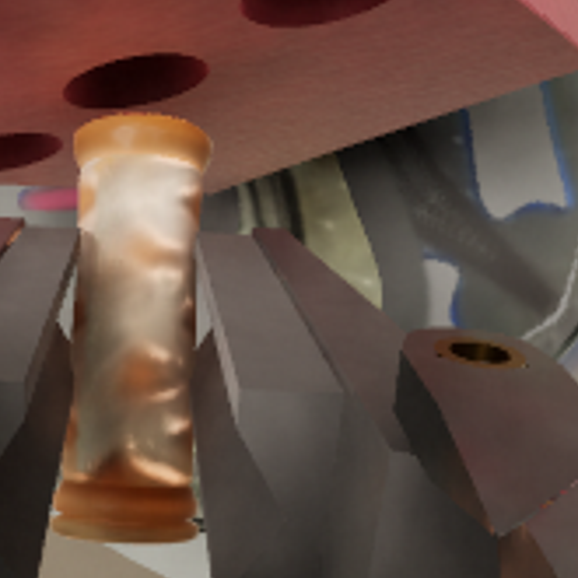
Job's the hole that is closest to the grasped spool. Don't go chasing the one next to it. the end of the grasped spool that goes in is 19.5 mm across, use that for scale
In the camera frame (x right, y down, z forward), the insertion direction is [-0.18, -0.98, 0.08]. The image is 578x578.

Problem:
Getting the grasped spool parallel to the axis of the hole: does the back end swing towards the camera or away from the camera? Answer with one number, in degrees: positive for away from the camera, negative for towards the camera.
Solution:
+5
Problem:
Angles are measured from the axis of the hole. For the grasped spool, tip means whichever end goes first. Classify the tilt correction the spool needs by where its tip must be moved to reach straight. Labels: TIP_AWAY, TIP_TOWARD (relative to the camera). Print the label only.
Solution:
TIP_TOWARD
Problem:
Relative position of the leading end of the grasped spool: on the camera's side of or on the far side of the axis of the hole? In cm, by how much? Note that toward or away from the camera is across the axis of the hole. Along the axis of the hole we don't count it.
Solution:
far side, 0.65 cm
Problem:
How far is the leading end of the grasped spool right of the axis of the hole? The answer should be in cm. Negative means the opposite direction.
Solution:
-0.04
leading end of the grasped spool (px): (143,137)
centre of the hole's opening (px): (136,83)
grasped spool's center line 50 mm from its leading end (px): (126,497)
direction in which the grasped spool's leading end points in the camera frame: [0.05, -0.99, 0.15]
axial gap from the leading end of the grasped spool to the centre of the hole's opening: 0.60 cm
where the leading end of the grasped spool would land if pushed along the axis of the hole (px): (135,98)
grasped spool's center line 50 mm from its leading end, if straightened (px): (207,488)
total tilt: 13 deg
